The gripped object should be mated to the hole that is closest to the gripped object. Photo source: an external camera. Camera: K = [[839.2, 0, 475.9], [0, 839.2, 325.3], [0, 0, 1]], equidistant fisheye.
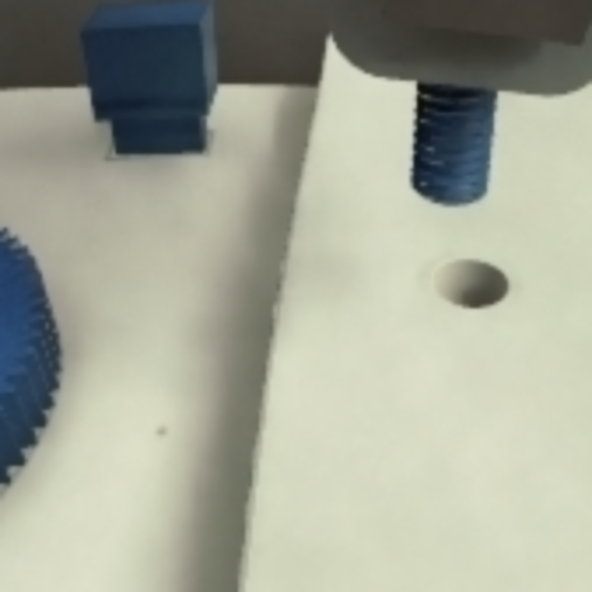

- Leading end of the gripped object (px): x=449, y=187
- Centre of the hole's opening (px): x=470, y=282
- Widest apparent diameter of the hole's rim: 75 px
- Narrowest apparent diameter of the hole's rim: 47 px
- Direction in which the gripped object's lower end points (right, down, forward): [-0.09, 0.75, 0.66]
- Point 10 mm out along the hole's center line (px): x=478, y=214
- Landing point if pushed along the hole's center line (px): x=436, y=317
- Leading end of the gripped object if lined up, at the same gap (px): x=485, y=156

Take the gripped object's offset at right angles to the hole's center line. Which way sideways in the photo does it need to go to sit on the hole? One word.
right

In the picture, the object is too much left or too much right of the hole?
Too much left

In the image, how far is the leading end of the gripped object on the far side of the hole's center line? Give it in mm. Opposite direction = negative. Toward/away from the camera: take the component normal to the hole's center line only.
-7.0

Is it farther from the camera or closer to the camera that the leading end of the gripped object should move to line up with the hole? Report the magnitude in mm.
7.0 mm farther

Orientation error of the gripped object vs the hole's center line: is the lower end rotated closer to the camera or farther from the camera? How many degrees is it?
1° closer
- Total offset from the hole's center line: 7.8 mm
